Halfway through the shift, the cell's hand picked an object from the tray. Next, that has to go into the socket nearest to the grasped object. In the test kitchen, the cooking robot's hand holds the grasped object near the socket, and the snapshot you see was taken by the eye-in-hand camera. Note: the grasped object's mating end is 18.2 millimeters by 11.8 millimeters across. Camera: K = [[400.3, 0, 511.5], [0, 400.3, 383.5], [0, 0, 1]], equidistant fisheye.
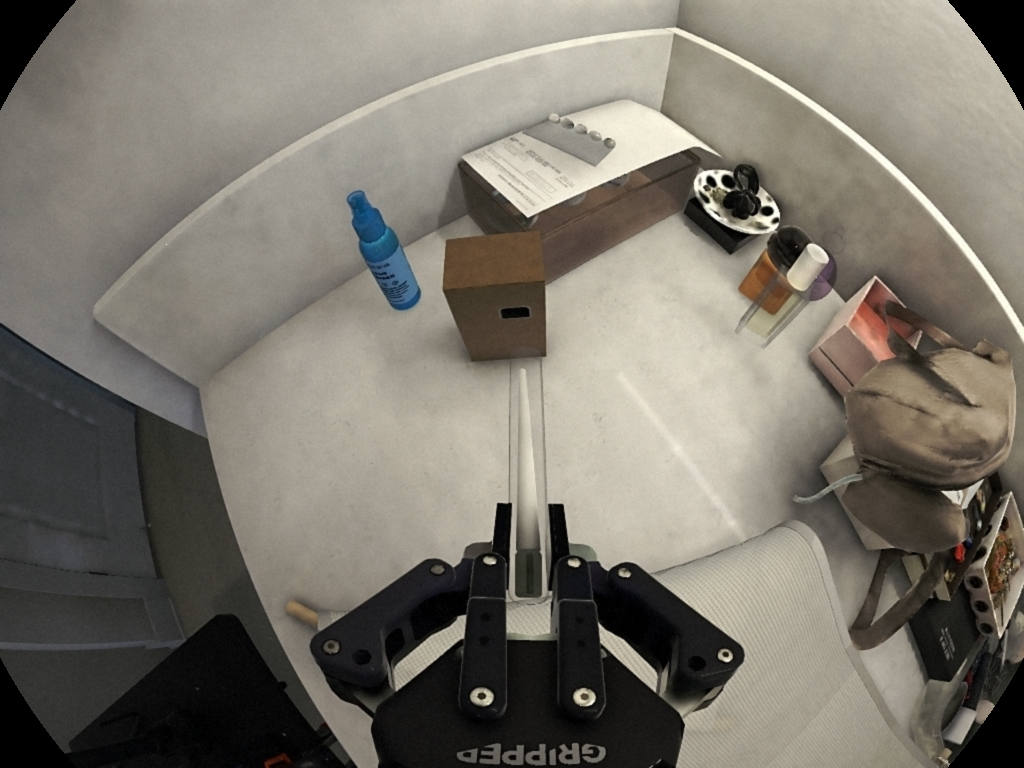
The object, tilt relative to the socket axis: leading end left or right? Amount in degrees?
2 degrees right
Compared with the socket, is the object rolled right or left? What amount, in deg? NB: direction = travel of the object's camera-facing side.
10 degrees right
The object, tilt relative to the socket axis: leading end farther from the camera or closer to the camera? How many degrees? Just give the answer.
11 degrees farther
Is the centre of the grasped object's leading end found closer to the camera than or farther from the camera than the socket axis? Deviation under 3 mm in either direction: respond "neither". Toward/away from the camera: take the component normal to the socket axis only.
Closer
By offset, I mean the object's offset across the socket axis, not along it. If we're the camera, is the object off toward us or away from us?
toward us
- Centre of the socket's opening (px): (515, 312)
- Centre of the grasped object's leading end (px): (525, 350)
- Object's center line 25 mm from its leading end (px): (526, 386)
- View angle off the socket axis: 57 degrees
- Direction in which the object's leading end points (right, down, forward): [0.00, -0.84, 0.55]
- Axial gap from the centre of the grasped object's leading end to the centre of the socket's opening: 32 mm
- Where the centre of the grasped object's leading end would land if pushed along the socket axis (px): (522, 305)
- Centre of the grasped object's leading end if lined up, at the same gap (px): (517, 357)
